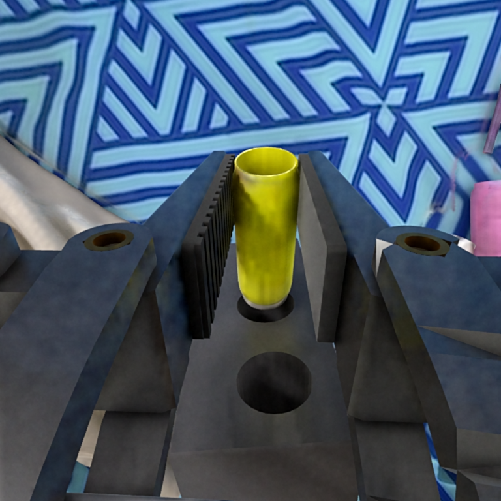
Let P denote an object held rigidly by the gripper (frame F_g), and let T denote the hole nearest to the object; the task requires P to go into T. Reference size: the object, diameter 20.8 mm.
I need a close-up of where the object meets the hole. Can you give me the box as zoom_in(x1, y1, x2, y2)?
zoom_in(150, 100, 410, 360)
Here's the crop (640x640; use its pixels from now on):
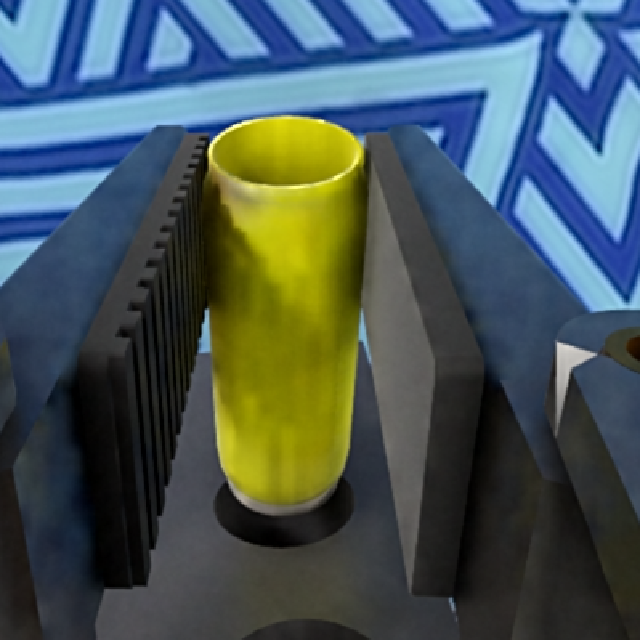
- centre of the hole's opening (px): (284, 500)
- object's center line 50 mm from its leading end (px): (285, 204)
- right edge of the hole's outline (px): (355, 496)
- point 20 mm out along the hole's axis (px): (277, 397)
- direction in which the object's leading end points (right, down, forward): [0.02, 0.74, 0.67]
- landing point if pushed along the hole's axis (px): (284, 499)
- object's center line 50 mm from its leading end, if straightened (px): (263, 169)

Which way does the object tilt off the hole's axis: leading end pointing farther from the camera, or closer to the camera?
farther

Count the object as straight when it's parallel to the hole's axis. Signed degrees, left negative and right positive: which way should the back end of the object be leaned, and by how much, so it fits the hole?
-3°
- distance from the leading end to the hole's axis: 0.3 mm
